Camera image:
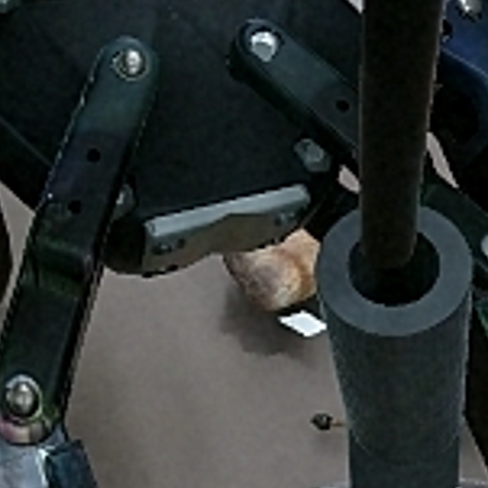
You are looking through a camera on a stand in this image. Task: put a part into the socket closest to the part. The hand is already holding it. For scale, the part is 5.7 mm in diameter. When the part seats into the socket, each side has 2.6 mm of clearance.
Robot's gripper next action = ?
Tilt the part's back end 3° to the left and 7° further from the camera, pivoting on its leading end. Shift the part 3.2 mm further from the camera. Then push it straight in.
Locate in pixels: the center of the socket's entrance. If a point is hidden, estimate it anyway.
(393, 265)
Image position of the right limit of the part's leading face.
(414, 243)
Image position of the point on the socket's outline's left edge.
(346, 267)
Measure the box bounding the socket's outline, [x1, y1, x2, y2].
[346, 226, 440, 306]
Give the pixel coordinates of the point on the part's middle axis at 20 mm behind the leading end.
(393, 137)
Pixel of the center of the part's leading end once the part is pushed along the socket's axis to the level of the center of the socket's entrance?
(390, 289)
